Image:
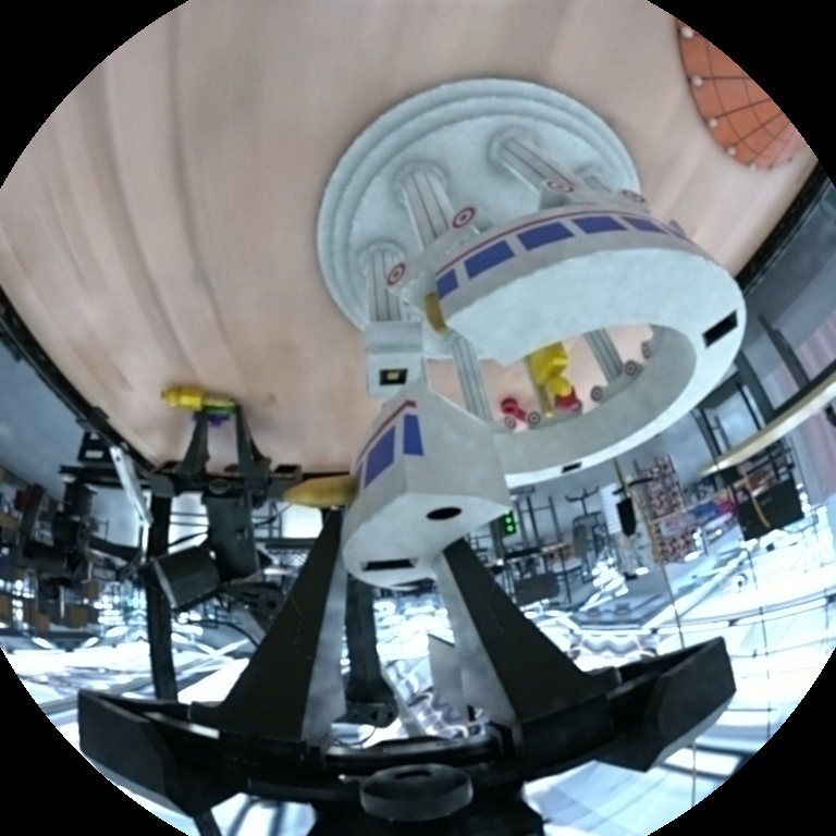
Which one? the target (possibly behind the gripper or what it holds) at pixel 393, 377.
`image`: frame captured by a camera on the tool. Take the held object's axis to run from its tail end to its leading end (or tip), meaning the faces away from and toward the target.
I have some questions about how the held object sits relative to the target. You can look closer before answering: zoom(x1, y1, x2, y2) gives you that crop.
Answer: zoom(250, 350, 570, 670)
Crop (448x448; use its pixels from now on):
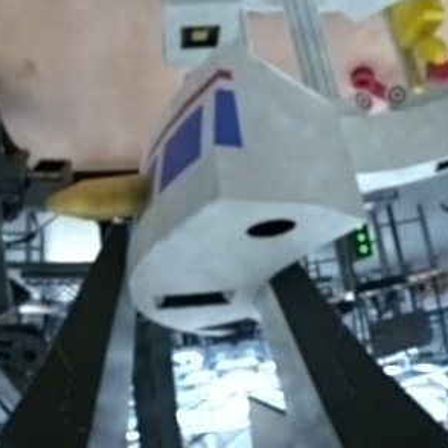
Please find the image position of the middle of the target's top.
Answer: (200, 37)
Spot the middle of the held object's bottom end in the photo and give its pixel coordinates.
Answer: (217, 194)
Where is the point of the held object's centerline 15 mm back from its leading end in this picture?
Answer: (223, 248)
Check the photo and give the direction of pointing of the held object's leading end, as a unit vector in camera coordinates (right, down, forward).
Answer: [-0.12, -0.78, 0.62]
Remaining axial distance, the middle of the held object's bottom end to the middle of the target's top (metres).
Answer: 0.0486 m
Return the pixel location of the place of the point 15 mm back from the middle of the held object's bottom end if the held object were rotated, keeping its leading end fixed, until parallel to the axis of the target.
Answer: (223, 251)
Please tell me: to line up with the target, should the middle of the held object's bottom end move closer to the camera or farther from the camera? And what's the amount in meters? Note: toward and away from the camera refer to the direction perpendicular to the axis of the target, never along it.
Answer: 0.0019 m closer
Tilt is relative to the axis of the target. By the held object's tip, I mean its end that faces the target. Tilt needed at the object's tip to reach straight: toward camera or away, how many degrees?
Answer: Toward, 9.3°
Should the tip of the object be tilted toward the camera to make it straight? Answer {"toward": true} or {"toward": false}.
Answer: {"toward": true}
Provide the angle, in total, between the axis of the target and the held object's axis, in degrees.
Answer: 9.3
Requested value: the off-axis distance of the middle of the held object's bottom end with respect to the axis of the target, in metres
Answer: 0.0019
